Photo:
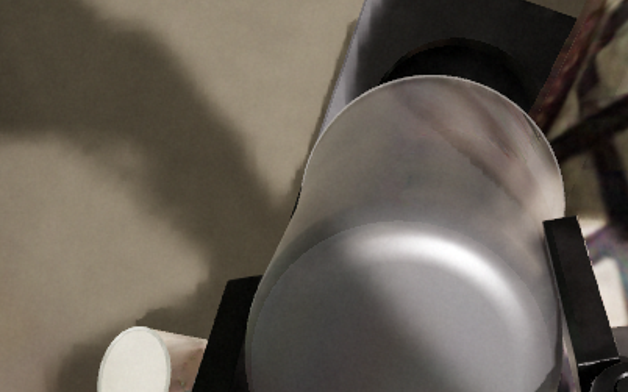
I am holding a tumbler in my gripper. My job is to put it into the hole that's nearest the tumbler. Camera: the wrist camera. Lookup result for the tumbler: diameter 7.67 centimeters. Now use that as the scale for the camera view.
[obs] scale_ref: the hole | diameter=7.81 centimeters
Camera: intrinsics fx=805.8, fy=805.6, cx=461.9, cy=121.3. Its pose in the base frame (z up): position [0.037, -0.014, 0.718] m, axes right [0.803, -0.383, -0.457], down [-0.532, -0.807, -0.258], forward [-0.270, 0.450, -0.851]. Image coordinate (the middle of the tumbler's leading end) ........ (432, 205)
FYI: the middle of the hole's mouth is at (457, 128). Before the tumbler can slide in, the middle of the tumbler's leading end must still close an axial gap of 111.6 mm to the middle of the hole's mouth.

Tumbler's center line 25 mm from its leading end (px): (428, 229)
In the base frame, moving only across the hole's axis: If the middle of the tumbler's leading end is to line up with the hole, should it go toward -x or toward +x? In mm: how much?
+x, 24 mm
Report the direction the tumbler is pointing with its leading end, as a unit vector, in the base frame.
[-0.18, 0.55, -0.81]
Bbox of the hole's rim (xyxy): [366, 38, 547, 218]
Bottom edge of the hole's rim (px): (457, 218)
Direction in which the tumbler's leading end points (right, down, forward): [0.01, -0.14, 0.99]
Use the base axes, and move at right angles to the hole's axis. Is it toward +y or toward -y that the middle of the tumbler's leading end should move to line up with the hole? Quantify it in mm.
+y, 12 mm
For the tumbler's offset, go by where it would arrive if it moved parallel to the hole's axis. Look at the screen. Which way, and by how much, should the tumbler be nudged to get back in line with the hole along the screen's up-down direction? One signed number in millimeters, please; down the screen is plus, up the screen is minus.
-22 mm
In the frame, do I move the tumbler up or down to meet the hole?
up
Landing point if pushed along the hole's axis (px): (420, 180)
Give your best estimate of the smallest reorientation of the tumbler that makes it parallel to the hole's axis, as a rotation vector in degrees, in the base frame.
[-4, 7, 6]
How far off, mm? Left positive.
16 mm
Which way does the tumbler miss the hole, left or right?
left
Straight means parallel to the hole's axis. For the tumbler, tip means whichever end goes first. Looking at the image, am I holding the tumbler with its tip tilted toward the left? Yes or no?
No
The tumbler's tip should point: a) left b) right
a
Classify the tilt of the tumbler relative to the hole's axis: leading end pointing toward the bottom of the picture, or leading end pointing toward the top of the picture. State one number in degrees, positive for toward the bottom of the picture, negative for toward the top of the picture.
-8
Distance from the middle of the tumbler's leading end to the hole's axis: 27 mm
